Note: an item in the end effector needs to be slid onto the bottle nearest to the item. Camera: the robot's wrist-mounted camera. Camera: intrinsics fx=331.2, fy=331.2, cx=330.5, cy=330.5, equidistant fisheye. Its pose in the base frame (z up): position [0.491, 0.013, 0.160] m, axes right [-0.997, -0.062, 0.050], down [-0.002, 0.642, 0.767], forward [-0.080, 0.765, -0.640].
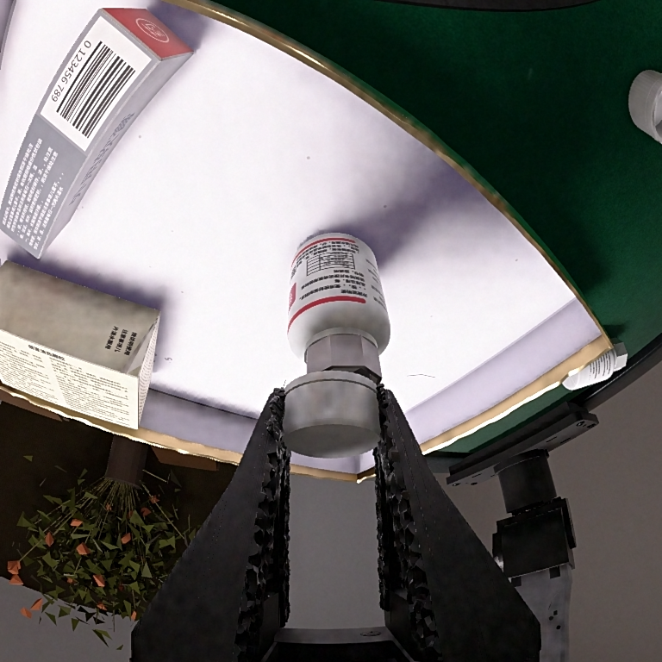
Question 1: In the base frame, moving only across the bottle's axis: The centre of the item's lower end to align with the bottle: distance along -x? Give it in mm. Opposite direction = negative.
4.1
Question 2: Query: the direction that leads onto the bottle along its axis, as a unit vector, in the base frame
[0.00, 0.00, -1.00]
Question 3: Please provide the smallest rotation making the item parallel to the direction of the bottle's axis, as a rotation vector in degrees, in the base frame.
[0, -2, 0]
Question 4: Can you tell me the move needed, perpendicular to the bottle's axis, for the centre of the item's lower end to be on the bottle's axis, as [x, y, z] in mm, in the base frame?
[-4.1, -0.3, 0.0]
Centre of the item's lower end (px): [331, 396]
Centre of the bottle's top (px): [343, 386]
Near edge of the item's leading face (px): [328, 369]
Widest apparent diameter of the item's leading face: 98 px
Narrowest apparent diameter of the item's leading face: 48 px
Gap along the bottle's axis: 3.5 mm
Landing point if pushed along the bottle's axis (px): [330, 386]
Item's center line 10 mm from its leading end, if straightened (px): [332, 426]
